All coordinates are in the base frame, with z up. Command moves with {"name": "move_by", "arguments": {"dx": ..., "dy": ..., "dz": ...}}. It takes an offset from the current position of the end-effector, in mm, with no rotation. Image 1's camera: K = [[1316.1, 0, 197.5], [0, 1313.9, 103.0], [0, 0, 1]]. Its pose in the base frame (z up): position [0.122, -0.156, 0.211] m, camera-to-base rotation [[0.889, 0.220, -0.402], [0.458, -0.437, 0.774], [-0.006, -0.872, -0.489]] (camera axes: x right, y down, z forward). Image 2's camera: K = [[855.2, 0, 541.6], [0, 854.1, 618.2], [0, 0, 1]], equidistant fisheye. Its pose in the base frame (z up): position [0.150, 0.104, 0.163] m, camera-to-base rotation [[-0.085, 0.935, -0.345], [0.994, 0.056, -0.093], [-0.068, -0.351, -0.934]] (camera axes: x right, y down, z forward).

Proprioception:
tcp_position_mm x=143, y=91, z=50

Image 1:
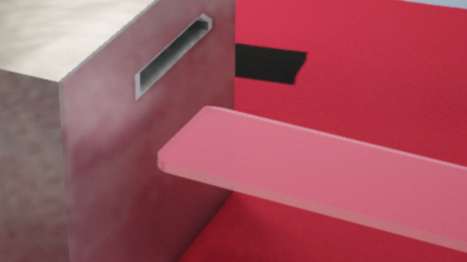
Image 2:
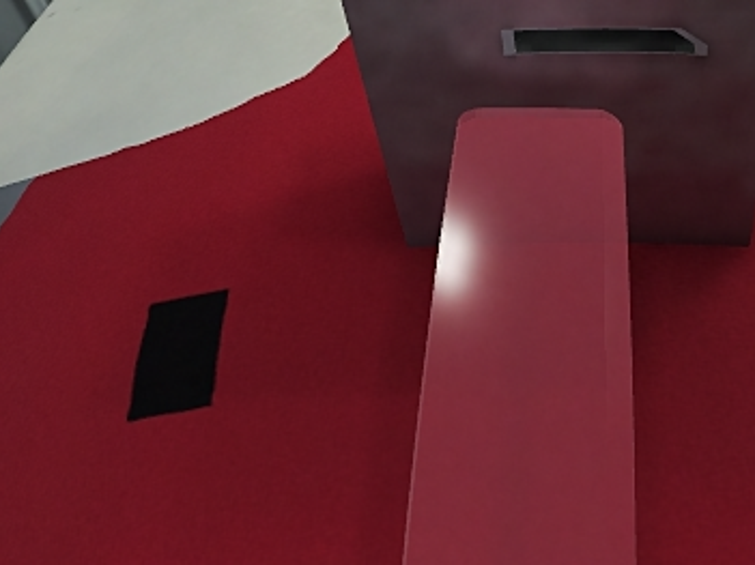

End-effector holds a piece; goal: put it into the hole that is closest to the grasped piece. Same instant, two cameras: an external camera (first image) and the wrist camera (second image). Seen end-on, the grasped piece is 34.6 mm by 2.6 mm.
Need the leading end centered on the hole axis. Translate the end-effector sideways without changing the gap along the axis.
{"name": "move_by", "arguments": {"dx": -1, "dy": 14, "dz": 14}}
